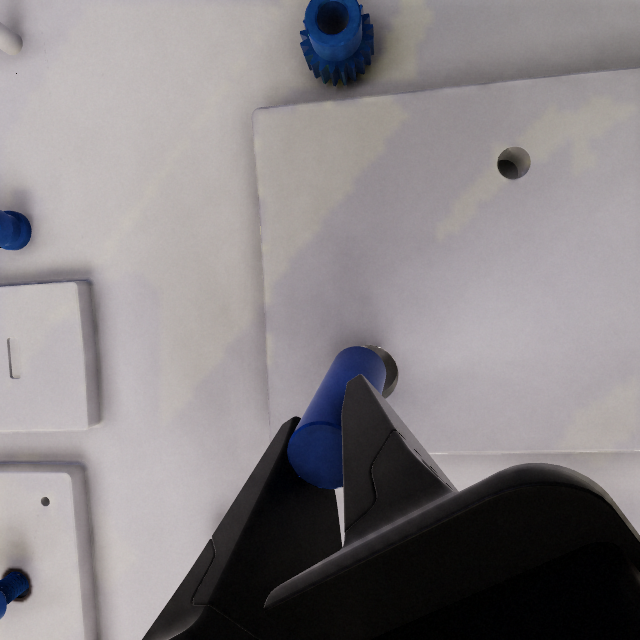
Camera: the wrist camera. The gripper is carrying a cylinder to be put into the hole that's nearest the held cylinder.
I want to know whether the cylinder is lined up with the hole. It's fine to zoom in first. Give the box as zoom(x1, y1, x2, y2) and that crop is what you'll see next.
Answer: zoom(210, 300, 420, 510)
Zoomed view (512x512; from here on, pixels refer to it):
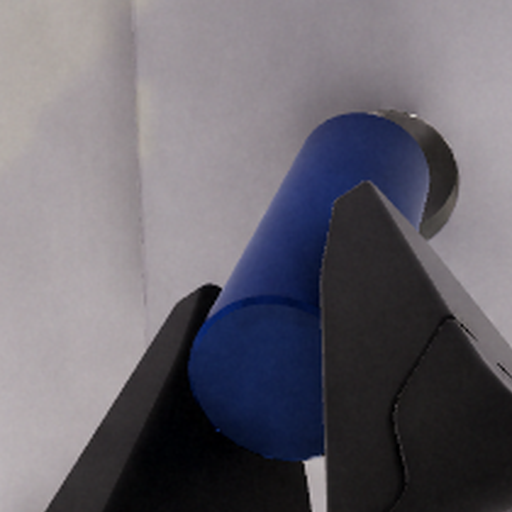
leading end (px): (363, 172)
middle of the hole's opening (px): (387, 182)
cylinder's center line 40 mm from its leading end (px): (300, 330)
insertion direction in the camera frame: [0.14, -0.06, 0.99]
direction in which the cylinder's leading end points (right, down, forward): [0.22, -0.26, 0.94]
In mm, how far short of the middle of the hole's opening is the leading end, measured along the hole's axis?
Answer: Hard to tell from nearly end-on: about 0 to 5 mm. A look from the side would help.
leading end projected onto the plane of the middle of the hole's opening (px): (364, 169)
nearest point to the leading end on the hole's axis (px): (386, 185)
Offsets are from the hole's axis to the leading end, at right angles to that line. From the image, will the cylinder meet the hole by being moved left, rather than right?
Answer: No
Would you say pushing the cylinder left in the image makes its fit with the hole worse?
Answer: Yes
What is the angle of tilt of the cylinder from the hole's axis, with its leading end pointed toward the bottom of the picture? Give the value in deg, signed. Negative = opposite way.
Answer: -12
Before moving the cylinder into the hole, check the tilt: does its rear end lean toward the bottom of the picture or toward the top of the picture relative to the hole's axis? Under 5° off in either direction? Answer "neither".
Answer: down
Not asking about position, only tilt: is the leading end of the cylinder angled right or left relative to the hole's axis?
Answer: right
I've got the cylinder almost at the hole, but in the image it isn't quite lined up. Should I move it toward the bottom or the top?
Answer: bottom
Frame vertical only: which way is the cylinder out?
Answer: Toward the top
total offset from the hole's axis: 3.1 mm
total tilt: 13°
